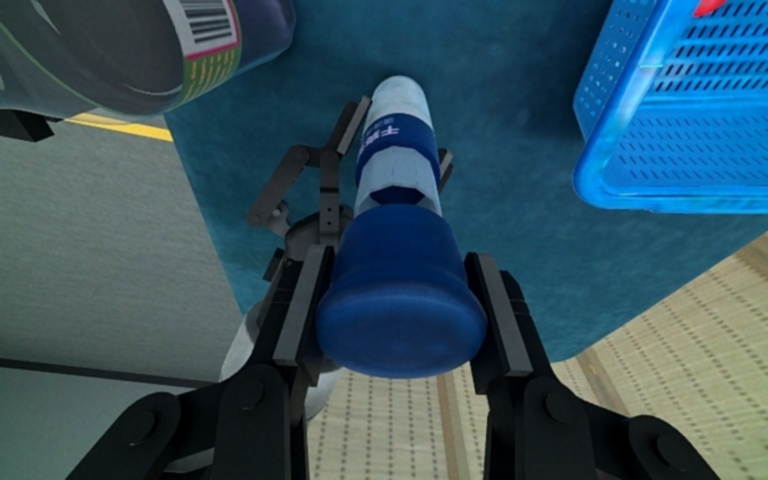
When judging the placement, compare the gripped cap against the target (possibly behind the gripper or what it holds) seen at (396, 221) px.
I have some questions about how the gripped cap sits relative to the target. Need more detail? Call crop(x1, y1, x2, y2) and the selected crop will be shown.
crop(280, 110, 530, 360)
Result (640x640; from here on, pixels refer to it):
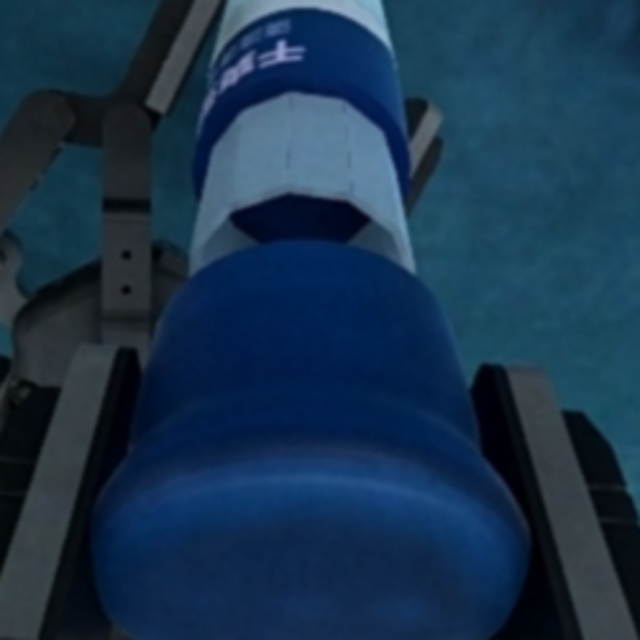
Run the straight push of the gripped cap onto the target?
Yes. It's lined up and straight, so slide it straight on.
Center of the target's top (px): (299, 285)
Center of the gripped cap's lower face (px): (301, 365)
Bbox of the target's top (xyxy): [186, 184, 415, 365]
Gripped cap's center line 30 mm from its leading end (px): (303, 541)
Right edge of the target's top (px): (414, 286)
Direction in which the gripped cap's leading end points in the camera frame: [0.03, -0.65, 0.76]
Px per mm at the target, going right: 5.8
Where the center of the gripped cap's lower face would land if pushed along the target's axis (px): (302, 285)
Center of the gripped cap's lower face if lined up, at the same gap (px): (298, 365)
